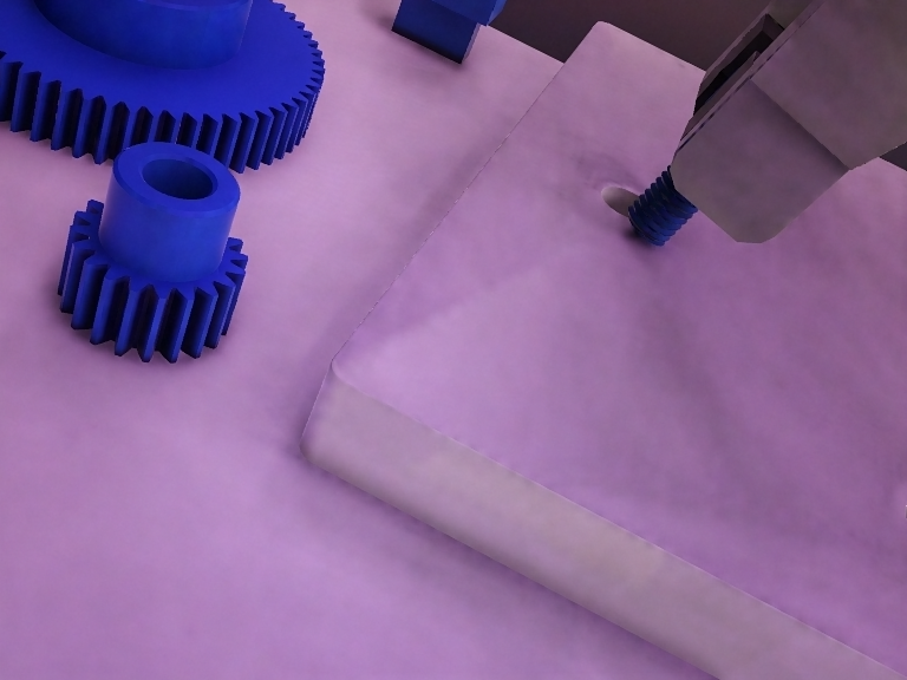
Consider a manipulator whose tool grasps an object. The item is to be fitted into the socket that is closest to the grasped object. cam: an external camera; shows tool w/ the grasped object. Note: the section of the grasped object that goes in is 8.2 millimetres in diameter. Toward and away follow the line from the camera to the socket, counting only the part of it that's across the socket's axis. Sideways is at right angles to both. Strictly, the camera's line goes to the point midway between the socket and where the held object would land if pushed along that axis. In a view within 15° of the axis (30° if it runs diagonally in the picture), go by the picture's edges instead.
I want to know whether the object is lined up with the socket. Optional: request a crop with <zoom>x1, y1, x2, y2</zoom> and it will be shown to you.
<zoom>550, 150, 720, 320</zoom>
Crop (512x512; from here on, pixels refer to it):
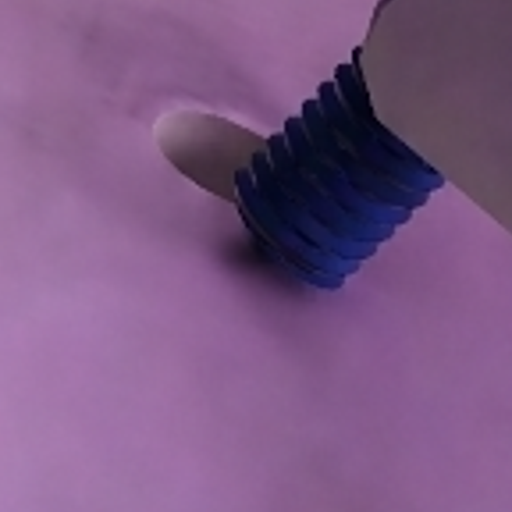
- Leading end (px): [285, 231]
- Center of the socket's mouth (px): [231, 159]
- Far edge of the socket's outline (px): [249, 127]
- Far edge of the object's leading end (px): [298, 203]
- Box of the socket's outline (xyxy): [156, 110, 306, 209]
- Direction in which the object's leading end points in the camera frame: [-0.58, 0.61, 0.54]
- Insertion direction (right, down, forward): [-0.34, 0.74, 0.58]
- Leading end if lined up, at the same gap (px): [242, 139]
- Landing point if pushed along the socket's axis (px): [274, 252]
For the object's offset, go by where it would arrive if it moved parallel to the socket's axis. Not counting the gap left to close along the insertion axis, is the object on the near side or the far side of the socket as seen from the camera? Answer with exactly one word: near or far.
near
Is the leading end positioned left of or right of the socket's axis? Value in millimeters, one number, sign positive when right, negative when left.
4.4
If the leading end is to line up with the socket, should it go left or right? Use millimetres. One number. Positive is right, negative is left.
-4.4
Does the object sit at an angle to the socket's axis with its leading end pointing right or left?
Left
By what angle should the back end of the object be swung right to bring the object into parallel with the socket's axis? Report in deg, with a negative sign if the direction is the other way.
-15
